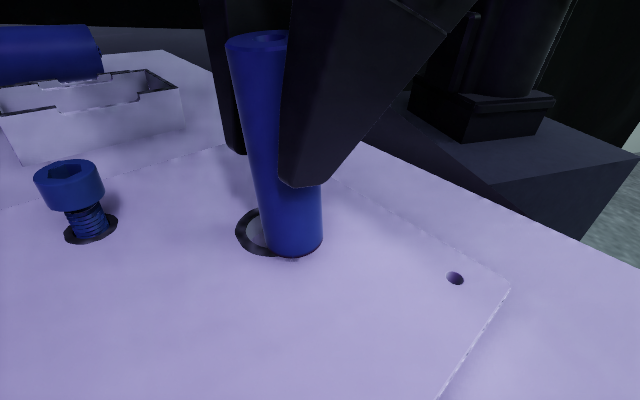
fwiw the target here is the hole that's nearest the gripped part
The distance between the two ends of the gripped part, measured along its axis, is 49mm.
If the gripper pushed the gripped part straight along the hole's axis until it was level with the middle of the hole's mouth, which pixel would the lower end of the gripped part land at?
(294, 242)
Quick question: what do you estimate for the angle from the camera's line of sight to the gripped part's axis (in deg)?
46
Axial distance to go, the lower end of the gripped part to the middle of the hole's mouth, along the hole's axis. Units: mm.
2 mm
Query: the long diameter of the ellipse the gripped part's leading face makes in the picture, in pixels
58
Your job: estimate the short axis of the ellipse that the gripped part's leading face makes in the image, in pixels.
40
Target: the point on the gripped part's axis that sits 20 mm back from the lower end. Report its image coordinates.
(286, 176)
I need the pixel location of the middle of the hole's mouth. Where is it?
(275, 227)
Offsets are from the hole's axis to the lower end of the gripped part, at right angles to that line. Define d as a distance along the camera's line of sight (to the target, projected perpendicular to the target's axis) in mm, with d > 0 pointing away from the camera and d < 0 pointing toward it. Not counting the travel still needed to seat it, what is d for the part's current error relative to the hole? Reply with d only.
-6
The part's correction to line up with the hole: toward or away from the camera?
Away
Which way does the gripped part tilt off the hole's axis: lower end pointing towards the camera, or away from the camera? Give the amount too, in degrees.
2° away
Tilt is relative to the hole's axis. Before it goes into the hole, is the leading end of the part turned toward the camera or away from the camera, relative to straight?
away
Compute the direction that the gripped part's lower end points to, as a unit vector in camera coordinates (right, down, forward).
[0.04, 0.79, 0.61]
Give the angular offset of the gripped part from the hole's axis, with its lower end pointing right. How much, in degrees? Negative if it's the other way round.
6
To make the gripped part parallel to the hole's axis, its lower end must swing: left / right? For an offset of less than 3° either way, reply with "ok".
Left
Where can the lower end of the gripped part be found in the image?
(294, 237)
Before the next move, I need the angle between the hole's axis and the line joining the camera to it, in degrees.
49
